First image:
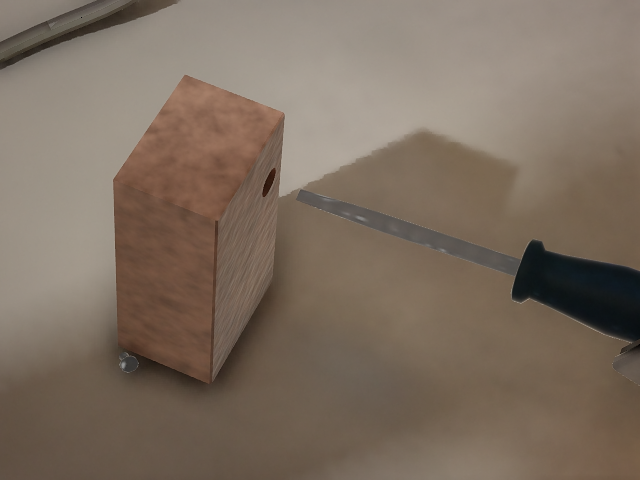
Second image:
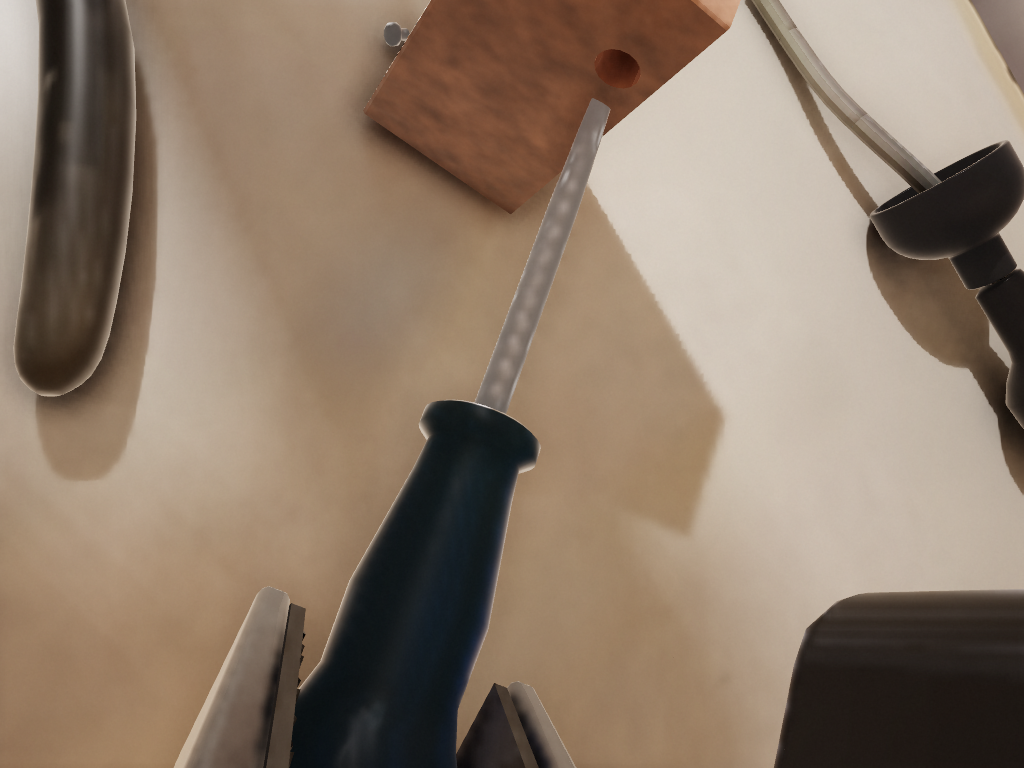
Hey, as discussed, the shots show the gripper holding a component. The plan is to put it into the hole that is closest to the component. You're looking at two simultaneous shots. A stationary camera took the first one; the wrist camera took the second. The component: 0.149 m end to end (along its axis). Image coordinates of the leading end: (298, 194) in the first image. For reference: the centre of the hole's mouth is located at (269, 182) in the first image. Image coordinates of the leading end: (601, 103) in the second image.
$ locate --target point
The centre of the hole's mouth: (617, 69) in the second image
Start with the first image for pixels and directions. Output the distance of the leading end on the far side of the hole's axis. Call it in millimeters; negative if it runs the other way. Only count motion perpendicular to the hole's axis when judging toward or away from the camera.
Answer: -0.1
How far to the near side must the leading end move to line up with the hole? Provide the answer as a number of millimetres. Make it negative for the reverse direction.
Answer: -0.1
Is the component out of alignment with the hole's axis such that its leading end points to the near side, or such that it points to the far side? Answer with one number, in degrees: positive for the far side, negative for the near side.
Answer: -1
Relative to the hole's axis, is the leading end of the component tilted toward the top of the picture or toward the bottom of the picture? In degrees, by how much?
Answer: Down, 3°
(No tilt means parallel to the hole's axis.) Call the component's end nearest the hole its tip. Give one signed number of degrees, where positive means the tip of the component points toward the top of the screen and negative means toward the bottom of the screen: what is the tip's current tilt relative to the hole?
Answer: -3
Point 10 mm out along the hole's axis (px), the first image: (301, 195)
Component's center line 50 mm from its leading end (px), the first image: (466, 251)
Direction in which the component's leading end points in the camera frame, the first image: [-0.93, -0.32, 0.18]
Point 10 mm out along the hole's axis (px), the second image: (600, 107)
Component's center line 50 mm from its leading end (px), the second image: (515, 337)
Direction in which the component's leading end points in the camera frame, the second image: [0.31, -0.87, 0.39]
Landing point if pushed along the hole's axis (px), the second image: (616, 68)
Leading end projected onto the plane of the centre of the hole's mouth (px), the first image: (268, 182)
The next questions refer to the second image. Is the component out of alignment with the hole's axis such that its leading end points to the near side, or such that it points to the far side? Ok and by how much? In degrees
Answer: 0°
